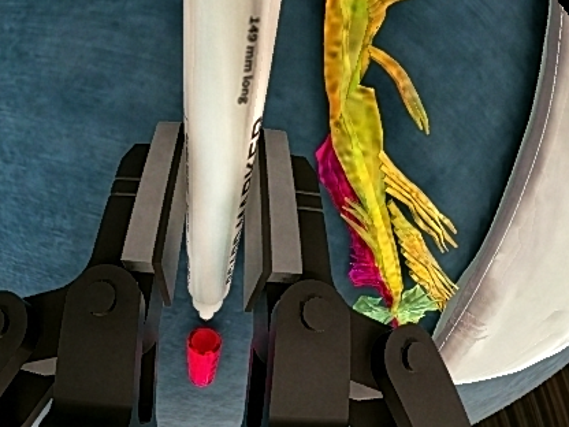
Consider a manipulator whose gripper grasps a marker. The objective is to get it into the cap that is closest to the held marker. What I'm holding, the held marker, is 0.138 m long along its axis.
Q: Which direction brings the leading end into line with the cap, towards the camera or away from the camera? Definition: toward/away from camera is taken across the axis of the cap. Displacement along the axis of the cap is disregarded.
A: Towards

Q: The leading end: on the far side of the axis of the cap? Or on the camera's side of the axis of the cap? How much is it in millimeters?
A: 2.8 mm to the far side
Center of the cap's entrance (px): (204, 341)
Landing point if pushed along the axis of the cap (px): (204, 336)
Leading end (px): (205, 319)

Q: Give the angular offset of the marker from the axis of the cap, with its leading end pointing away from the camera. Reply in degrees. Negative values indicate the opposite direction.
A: 14.2

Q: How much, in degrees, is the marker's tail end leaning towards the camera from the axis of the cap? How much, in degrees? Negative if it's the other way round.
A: 14.2
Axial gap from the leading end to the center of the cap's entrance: 14.3 mm
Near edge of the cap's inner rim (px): (203, 351)
